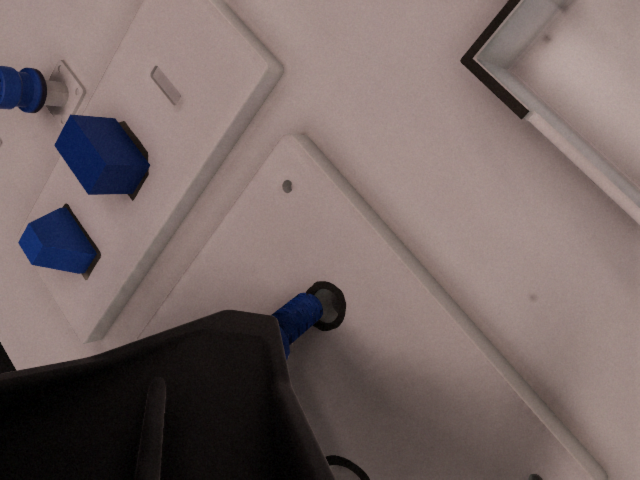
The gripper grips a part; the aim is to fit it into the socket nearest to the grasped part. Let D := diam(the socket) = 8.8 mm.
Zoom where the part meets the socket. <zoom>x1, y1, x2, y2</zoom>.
<zoom>250, 260, 360, 370</zoom>
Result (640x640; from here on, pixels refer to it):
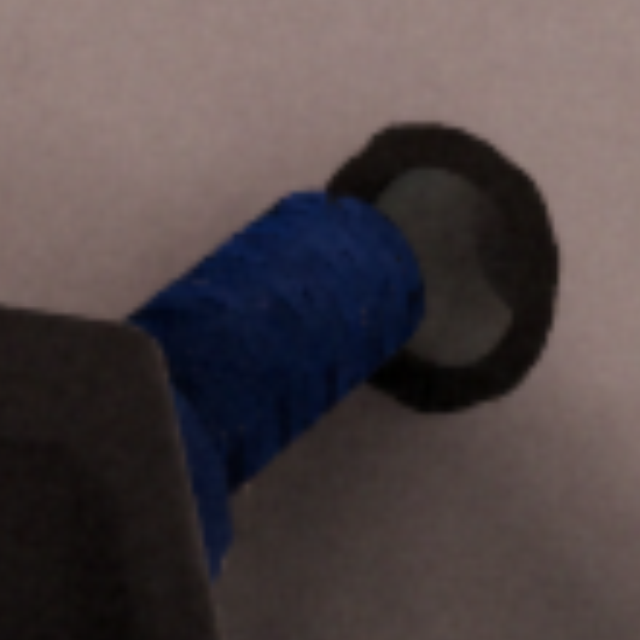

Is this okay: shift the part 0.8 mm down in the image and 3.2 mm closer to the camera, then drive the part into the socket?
Not yet. Swing the part's rear end 15° up in the image, pivoting on its leading end. Then make that move, and push it straight in.
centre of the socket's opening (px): x=433, y=268
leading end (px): x=340, y=274
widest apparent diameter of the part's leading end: 192 px
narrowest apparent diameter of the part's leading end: 150 px
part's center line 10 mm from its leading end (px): x=223, y=370
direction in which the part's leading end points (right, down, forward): [0.47, -0.31, 0.83]
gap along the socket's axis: 2.3 mm
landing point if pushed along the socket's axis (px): x=371, y=266
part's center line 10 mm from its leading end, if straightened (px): x=200, y=312
